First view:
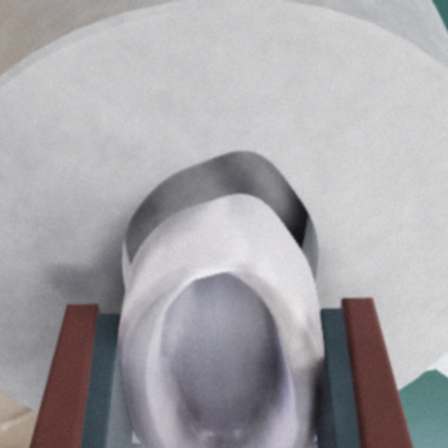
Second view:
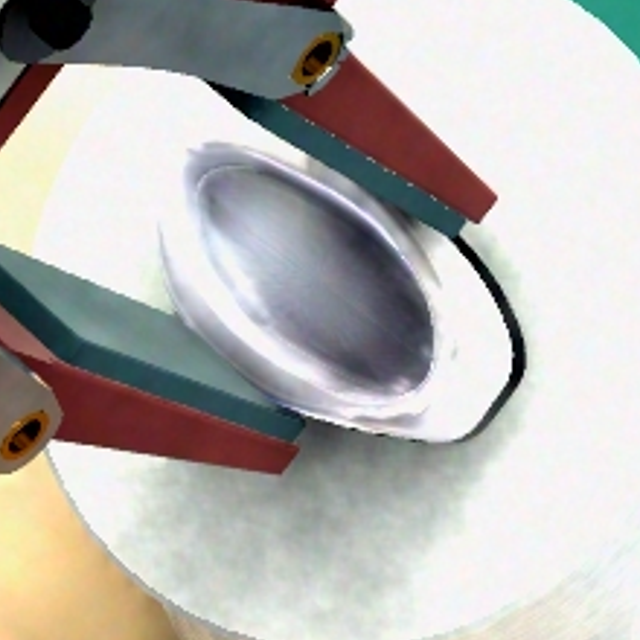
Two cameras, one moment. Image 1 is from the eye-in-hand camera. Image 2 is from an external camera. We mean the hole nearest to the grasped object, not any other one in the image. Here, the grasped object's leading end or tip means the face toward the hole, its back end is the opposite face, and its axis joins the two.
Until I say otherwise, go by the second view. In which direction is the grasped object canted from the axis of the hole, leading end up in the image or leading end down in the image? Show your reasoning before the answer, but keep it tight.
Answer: Leading end at (347, 295)
10 mm back along its center line: (314, 278)
If it were straight, that would be at (320, 274)
The difference has a component of 3.0 px down in the image
At about 8.26 px/mm, that's 3.0 / 8.26 = 0.4 mm
Its back end leans asin(0.4 / 10) = 2° that way, so its leading end points up in the image
=> up
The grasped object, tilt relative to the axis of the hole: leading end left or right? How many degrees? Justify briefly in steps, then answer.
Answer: Leading end at (347, 295)
10 mm back along its center line: (314, 278)
If it were straight, that would be at (320, 274)
The difference has a component of 6.5 px left
At about 8.1 px/mm, that's 6.5 / 8.1 = 0.8 mm
Its back end leans asin(0.8 / 10) = 5° that way, so its leading end points right
=> right, 5°
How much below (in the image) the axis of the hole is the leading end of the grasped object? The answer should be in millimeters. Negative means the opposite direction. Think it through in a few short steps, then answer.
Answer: Leading end at (347, 295), hole at (353, 294)
Gap along the axis ≈ 5.7 mm
Pushed straight in, it lands at (362, 306)
Its miss has a component of 13.3 px down in the image
Scale that way ≈ 7.93 px/mm
Offset = 13.3 / 7.93 = 1.7 mm
=> 1.7
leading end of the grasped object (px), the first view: (222, 322)
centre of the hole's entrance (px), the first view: (222, 285)
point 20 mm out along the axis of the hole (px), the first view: (233, 388)
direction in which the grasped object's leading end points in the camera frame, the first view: [-0.01, -0.75, 0.66]
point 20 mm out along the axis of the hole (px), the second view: (299, 252)
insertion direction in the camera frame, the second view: [0.32, 0.20, 0.93]
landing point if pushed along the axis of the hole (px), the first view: (219, 294)
